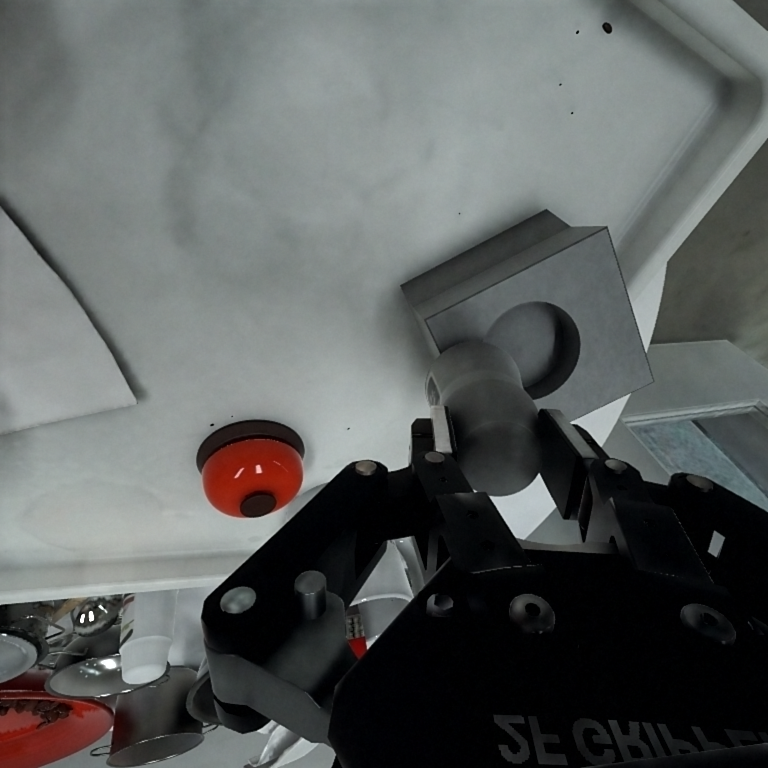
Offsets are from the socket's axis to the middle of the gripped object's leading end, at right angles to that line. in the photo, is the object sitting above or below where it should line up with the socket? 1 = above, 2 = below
2
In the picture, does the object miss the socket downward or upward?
It misses downward in the picture.
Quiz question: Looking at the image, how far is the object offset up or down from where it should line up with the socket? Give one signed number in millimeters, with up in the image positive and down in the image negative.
-14.9 mm
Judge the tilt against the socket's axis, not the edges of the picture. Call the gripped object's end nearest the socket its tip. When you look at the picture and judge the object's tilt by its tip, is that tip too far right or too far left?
The tip is too far right.
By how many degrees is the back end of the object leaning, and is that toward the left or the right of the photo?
7°, toward the left.
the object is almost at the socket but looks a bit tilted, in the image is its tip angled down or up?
its tip is angled up.
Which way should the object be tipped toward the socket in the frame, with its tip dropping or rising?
dropping
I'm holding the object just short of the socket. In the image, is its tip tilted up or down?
Up
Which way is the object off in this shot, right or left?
It's off to the left.
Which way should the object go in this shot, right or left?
It should go right.
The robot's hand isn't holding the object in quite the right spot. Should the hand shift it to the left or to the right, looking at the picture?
It should shift it to the right.
